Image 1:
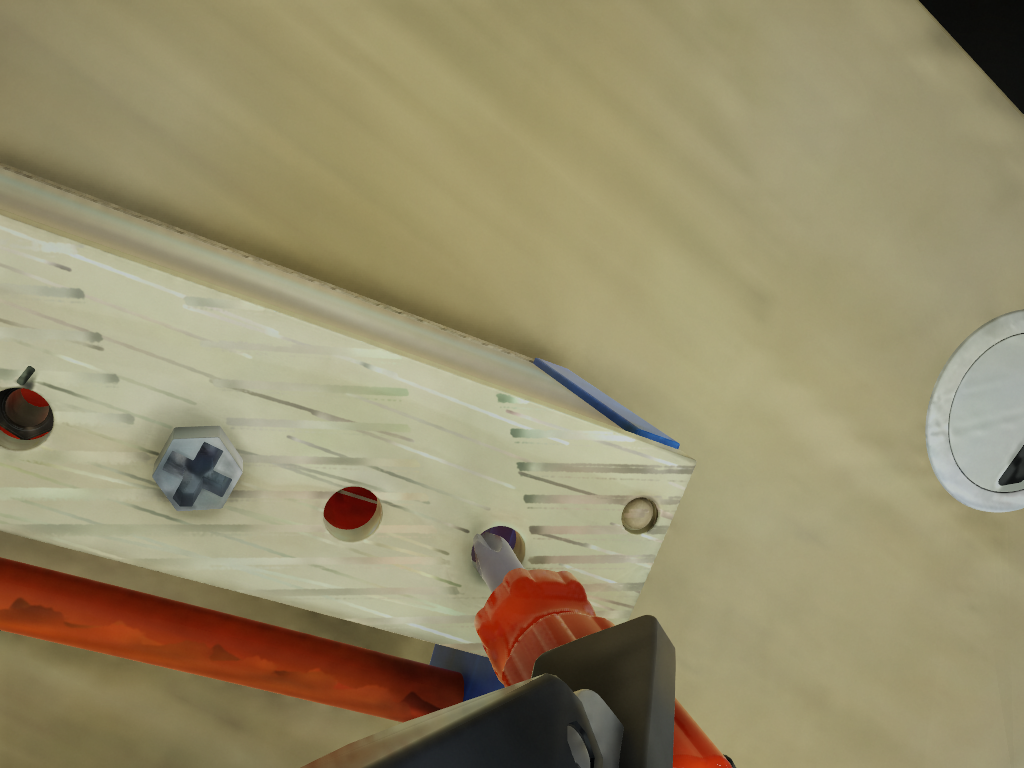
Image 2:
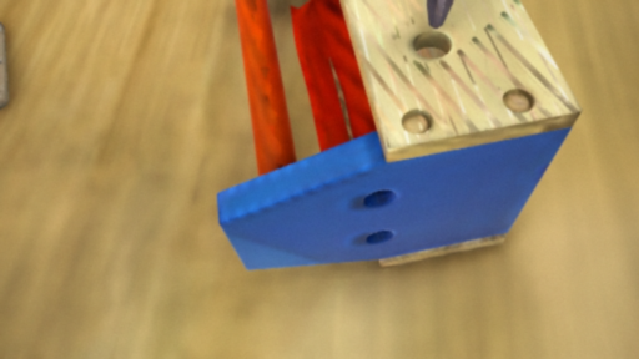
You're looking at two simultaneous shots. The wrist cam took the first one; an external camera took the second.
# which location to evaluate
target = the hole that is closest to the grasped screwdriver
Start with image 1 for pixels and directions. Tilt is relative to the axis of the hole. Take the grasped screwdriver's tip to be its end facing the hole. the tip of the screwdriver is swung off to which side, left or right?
right
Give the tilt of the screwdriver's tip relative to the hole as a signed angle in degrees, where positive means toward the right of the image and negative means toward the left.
+2°
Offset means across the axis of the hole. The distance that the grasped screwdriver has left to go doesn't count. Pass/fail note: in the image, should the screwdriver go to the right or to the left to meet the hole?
To the right
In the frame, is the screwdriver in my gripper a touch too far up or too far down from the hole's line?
up
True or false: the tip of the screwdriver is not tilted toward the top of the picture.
True
